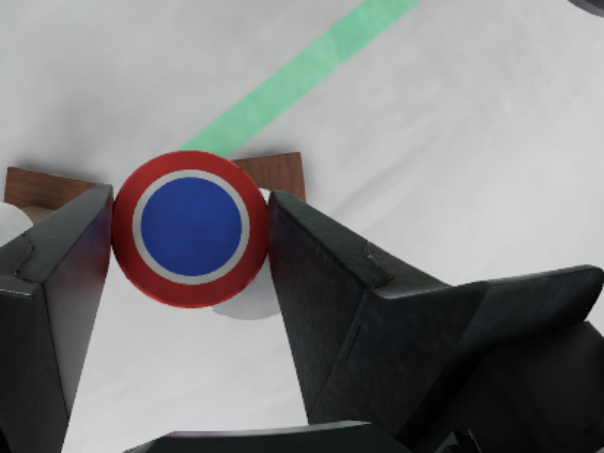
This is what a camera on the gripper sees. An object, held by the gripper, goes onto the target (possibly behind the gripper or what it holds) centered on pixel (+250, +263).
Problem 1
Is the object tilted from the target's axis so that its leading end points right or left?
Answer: left
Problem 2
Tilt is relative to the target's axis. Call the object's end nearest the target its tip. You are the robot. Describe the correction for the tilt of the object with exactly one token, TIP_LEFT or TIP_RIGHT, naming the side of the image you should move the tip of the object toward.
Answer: TIP_RIGHT
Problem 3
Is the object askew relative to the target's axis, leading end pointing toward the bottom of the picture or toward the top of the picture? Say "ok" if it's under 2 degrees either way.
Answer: down
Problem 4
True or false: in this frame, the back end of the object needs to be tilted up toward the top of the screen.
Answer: False
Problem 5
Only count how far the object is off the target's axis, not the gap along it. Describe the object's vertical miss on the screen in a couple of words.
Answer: Too far up
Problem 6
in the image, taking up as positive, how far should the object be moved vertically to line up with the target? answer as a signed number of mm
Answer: -12 mm
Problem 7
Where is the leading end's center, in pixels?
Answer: (187, 235)
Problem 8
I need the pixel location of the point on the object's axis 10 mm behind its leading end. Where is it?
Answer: (190, 228)
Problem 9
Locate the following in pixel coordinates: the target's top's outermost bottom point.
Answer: (247, 323)
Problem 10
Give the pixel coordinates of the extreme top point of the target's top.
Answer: (252, 198)
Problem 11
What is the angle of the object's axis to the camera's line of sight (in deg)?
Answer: 12.1 degrees
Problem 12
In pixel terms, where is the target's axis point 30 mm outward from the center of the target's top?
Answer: (250, 295)
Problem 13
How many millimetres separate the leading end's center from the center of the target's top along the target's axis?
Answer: 16 mm
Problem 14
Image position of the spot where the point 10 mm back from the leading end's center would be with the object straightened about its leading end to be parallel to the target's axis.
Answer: (182, 243)
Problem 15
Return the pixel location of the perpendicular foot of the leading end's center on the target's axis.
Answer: (250, 278)
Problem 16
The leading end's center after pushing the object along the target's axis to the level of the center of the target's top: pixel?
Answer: (194, 225)
